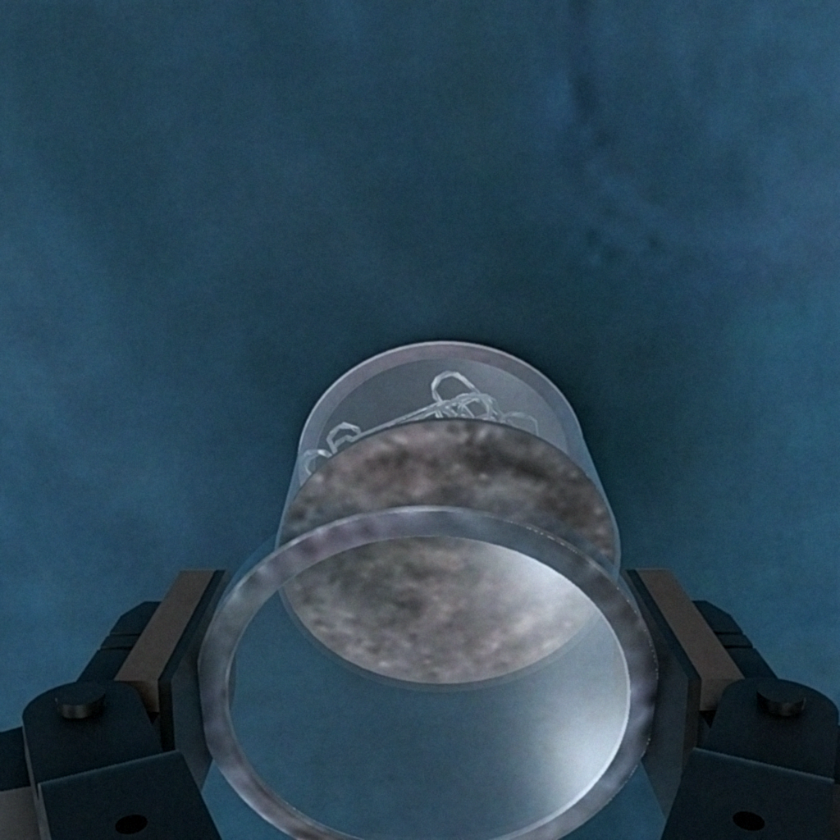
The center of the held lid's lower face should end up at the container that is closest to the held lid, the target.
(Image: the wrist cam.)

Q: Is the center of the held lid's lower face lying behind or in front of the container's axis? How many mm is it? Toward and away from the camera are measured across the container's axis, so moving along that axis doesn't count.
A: in front, 8.3 mm
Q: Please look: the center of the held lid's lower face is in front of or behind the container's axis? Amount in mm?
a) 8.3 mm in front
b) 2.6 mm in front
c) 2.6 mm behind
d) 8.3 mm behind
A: a
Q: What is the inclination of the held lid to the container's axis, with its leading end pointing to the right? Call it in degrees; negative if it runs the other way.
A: 1
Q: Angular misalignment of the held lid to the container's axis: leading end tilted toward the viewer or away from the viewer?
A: away
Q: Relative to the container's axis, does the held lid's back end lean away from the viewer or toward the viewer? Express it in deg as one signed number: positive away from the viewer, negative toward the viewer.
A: -6
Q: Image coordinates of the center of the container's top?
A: (447, 563)
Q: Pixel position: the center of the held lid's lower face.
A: (427, 677)
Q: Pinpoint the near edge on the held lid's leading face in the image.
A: (417, 485)
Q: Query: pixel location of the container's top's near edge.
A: (441, 415)
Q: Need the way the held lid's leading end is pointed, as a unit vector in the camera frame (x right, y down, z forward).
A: [0.00, -0.43, 0.90]
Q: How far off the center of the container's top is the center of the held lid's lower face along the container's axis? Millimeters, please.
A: 34.1 mm
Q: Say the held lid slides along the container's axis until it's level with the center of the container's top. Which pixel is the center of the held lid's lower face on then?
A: (422, 525)
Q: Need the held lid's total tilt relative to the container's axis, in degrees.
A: 6°
